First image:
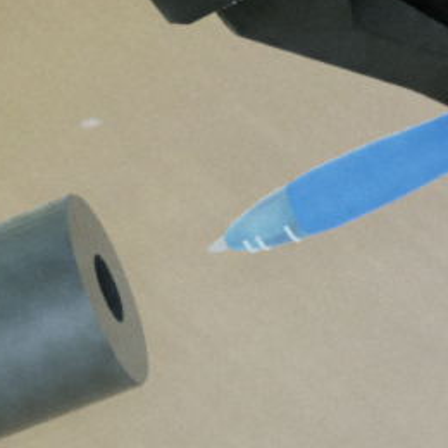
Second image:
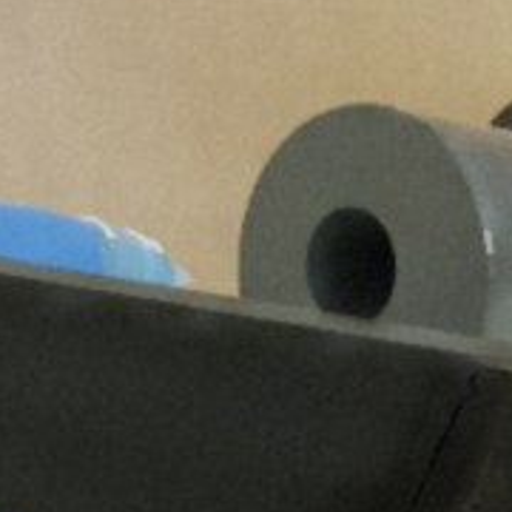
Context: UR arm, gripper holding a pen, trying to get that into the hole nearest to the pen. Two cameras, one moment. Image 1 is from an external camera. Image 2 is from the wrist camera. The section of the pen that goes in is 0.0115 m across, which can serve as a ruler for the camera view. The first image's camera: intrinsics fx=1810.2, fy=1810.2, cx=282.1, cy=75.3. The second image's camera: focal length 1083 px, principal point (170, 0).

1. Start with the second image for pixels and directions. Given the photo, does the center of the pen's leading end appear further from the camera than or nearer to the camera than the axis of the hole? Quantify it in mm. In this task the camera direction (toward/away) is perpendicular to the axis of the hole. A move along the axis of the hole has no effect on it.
6.1 mm further

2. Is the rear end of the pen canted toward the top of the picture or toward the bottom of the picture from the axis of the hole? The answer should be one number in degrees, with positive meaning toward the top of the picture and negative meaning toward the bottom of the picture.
0.6

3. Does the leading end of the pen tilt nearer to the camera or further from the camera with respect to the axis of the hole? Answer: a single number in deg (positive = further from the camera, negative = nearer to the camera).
10.5

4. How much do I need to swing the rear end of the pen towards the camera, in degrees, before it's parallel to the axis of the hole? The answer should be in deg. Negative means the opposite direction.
-10.5

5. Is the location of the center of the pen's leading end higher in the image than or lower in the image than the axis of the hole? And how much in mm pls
2.0 mm lower
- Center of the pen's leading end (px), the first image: (209, 250)
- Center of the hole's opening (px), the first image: (108, 288)
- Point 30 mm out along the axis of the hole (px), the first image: (262, 228)
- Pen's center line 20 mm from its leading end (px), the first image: (304, 207)
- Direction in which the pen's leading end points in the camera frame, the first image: [-0.87, 0.42, 0.25]
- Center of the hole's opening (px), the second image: (349, 266)
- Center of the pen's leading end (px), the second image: (188, 277)
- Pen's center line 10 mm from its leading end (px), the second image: (125, 274)
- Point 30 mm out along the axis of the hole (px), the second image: (141, 254)
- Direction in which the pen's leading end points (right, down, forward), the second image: [0.63, 0.22, 0.74]
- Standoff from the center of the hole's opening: 18.6 mm
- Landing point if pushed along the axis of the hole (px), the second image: (308, 282)
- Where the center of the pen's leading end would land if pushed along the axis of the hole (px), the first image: (116, 286)
